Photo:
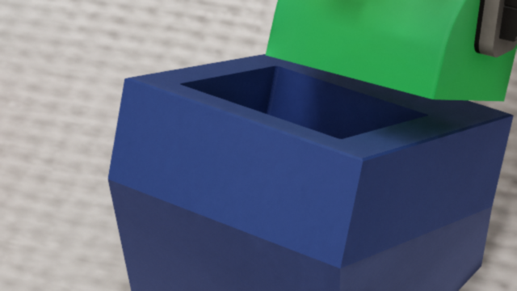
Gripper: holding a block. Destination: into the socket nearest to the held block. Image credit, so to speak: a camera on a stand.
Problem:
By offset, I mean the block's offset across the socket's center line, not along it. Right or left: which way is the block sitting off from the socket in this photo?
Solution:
right
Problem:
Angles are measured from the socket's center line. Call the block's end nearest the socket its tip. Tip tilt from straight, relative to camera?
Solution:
8° toward the camera.
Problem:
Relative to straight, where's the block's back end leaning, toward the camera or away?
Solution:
It's leaning away from the camera.
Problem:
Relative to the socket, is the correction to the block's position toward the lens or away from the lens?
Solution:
Away from the lens
